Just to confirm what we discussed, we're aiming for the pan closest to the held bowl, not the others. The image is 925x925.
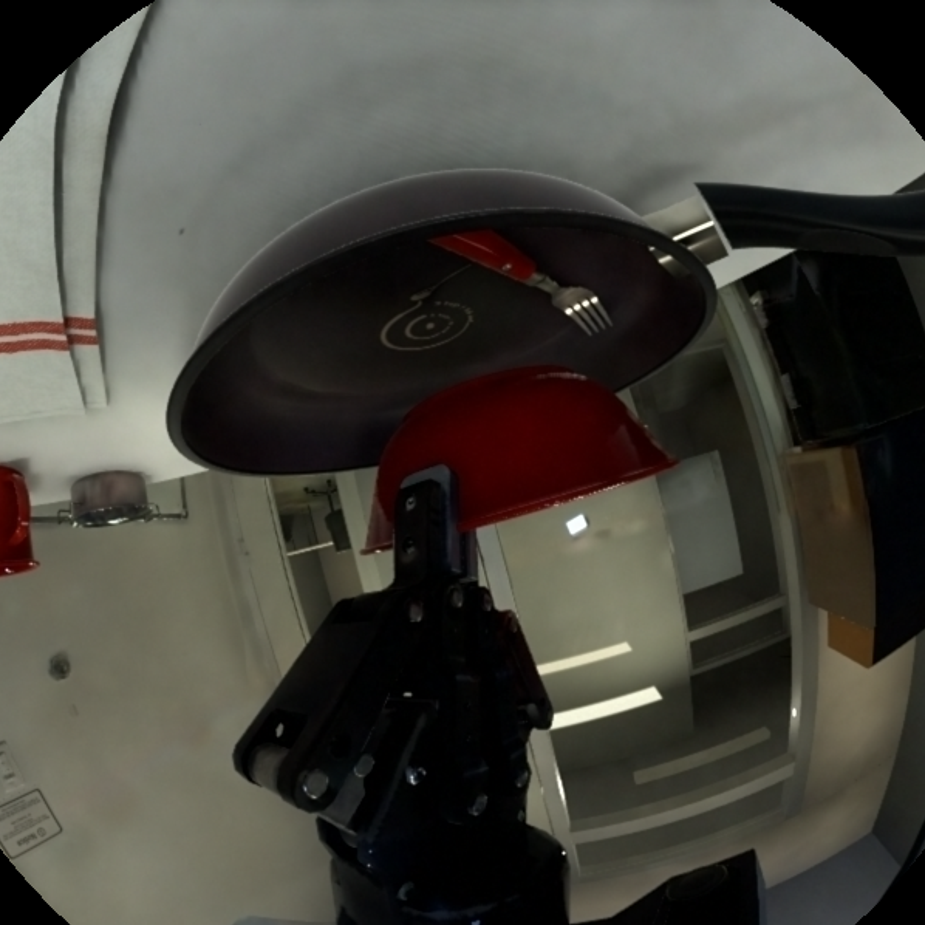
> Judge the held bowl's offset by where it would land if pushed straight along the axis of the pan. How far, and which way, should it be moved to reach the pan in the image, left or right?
19.0 mm left
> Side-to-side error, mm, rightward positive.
19.0 mm
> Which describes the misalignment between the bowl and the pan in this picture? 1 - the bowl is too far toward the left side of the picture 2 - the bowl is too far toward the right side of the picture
2
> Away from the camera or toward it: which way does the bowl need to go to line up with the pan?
away
